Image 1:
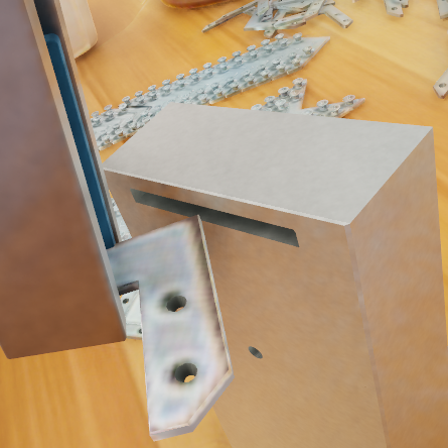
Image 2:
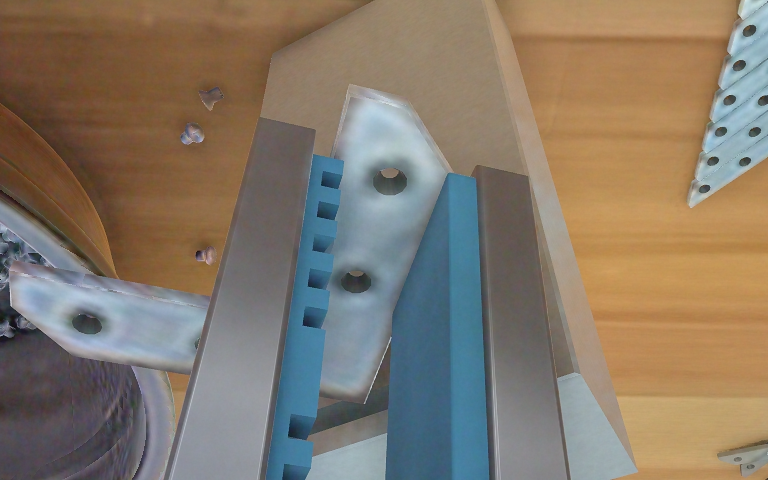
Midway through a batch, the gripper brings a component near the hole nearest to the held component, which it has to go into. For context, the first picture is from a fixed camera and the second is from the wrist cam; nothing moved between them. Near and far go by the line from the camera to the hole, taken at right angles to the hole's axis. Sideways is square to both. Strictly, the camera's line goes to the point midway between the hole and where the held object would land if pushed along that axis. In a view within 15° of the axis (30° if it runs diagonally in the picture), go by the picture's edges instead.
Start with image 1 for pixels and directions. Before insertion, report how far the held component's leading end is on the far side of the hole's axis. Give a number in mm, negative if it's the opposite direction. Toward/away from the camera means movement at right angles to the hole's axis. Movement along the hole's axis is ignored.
0.1
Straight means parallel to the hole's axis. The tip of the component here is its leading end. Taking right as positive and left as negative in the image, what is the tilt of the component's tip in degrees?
-2°
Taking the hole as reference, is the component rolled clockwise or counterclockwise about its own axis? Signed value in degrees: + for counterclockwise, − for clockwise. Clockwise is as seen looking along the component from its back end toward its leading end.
1
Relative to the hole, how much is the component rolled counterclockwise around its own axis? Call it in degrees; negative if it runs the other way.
1
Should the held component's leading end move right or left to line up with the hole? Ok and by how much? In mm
0.2 mm right
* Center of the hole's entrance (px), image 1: (204, 214)
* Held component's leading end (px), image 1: (199, 217)
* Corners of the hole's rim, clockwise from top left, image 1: (129, 187), (295, 230), (299, 247), (135, 202)
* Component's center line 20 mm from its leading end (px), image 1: (134, 290)
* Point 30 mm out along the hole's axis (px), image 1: (98, 321)
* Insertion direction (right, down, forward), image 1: [0.68, -0.66, 0.32]
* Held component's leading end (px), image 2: (365, 399)
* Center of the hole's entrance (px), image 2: (367, 403)
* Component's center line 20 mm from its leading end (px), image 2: (280, 309)
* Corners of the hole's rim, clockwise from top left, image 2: (245, 433), (504, 344), (508, 368), (242, 457)
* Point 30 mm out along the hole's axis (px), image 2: (238, 264)
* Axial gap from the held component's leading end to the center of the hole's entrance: 1.1 mm
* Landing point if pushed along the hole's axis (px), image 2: (368, 403)
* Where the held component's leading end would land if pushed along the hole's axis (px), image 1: (203, 213)
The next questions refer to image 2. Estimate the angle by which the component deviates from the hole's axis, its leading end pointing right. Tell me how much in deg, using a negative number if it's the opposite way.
0
